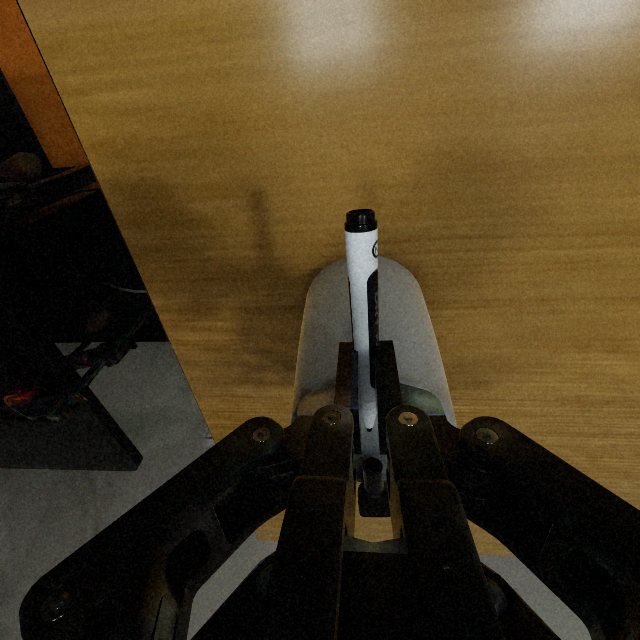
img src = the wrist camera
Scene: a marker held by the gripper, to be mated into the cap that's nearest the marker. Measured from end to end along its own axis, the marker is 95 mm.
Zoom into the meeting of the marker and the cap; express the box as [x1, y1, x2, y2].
[280, 350, 420, 490]
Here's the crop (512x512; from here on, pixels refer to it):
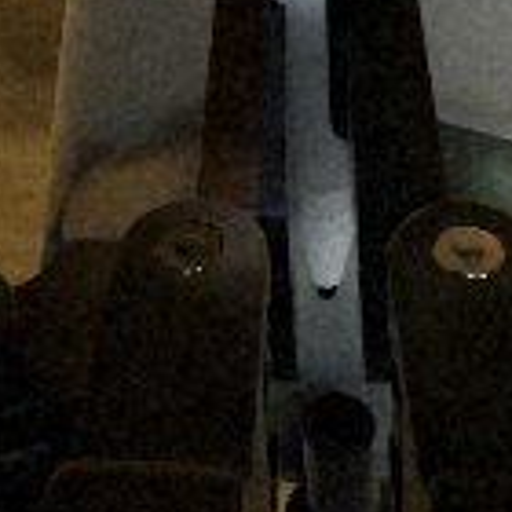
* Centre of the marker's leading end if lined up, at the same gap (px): [330, 301]
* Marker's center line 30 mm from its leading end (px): [318, 104]
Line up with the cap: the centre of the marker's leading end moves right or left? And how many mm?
Right, 0.4 mm
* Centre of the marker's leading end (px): [327, 300]
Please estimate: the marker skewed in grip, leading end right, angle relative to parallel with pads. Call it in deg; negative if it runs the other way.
0
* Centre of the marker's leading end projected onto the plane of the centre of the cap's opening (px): [335, 423]
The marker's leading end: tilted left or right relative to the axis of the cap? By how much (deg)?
Left, 1°
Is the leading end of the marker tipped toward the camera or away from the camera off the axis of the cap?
Toward
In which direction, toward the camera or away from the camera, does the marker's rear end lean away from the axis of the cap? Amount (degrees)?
Away, 8°
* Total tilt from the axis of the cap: 8°
